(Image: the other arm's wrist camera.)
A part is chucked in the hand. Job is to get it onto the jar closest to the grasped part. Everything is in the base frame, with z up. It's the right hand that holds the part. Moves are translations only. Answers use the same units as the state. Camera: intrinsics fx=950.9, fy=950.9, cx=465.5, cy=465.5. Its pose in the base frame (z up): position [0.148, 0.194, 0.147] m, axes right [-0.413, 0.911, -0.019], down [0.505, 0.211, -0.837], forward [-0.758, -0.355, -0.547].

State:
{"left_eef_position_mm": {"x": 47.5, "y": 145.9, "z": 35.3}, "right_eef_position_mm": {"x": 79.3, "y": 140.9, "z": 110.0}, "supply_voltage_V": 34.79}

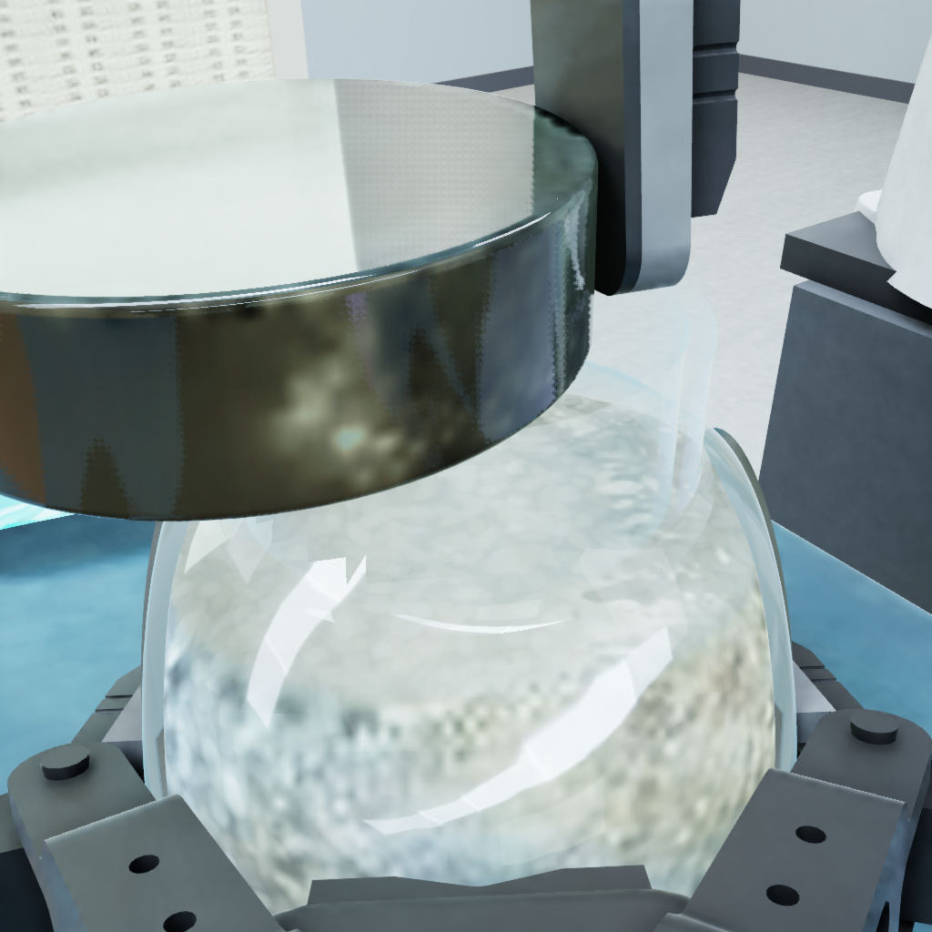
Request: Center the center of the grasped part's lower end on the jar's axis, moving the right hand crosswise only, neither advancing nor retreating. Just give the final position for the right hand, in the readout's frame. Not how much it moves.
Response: {"x": 59.2, "y": 151.8, "z": 110.0}
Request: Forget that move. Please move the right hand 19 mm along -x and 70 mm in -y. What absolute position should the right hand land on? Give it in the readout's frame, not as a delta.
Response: {"x": 60.3, "y": 70.9, "z": 110.0}
